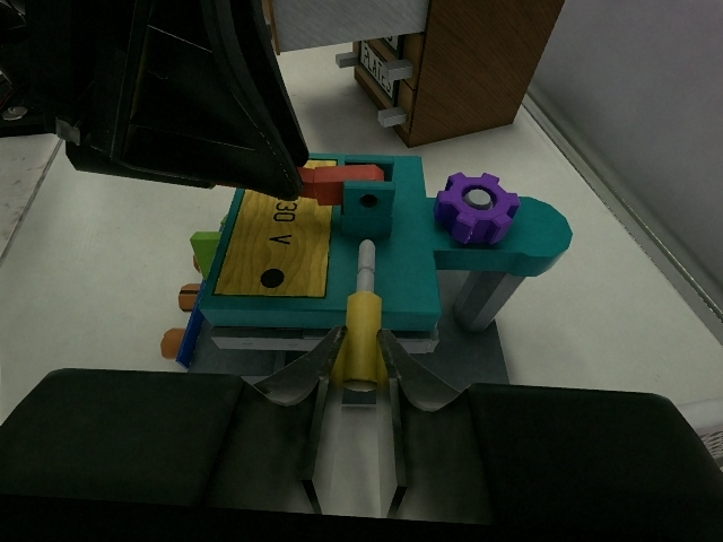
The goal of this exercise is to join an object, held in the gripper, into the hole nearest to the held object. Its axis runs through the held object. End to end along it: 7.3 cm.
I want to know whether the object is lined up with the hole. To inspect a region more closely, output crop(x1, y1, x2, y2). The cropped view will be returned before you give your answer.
crop(300, 140, 450, 290)
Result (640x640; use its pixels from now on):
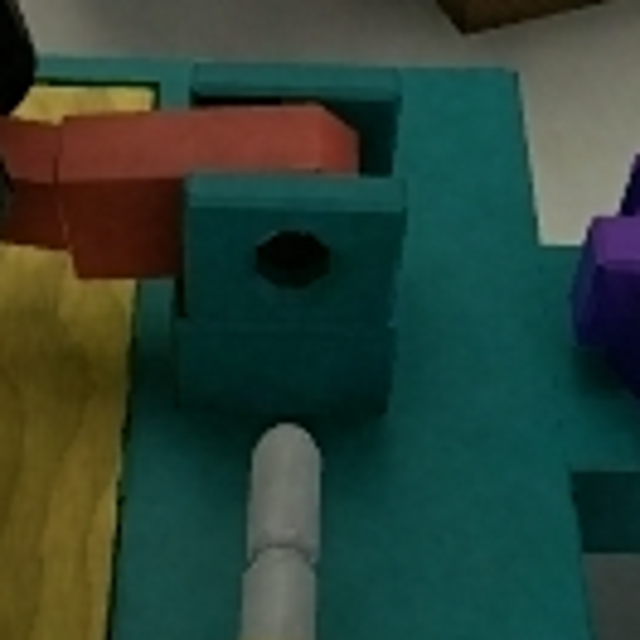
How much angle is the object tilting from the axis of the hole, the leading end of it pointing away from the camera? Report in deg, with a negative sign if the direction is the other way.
+1
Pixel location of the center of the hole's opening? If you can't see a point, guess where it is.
[292, 267]
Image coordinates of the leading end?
[288, 437]
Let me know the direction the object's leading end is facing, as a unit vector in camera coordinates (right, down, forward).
[0.05, -0.82, 0.58]
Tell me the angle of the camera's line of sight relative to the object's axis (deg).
50°
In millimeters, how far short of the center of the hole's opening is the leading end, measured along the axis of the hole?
26 mm
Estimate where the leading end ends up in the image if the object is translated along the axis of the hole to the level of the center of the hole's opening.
[292, 279]
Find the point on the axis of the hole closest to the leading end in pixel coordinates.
[288, 426]
